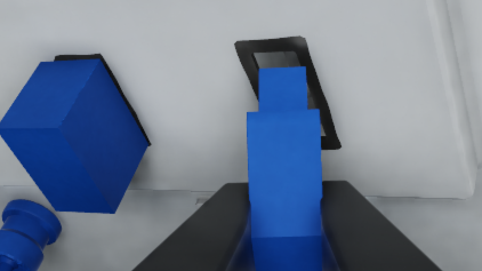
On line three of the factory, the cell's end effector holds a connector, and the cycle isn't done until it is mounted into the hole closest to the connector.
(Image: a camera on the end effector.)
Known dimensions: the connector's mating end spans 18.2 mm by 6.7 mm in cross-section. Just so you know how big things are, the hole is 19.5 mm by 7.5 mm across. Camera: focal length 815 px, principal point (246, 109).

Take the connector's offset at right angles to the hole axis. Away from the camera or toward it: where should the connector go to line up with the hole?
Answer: Away from it
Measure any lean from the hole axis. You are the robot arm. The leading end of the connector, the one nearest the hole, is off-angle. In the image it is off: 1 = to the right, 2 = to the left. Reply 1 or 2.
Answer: 2
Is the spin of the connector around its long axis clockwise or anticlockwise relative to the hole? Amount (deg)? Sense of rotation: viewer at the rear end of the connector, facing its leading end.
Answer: 15 deg clockwise
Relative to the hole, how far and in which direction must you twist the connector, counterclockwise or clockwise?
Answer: Twist it 15° counterclockwise.
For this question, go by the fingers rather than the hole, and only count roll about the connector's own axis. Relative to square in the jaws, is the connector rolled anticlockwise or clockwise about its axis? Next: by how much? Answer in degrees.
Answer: 0 deg
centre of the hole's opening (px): (290, 98)
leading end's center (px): (284, 110)
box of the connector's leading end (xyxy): [258, 66, 308, 149]
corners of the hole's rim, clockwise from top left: (249, 52), (295, 50), (327, 140), (285, 140)
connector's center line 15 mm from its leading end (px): (286, 190)
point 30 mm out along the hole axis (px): (233, 254)
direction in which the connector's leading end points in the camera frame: [0.01, -0.74, 0.67]
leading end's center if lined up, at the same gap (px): (281, 121)
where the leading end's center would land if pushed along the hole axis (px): (293, 86)
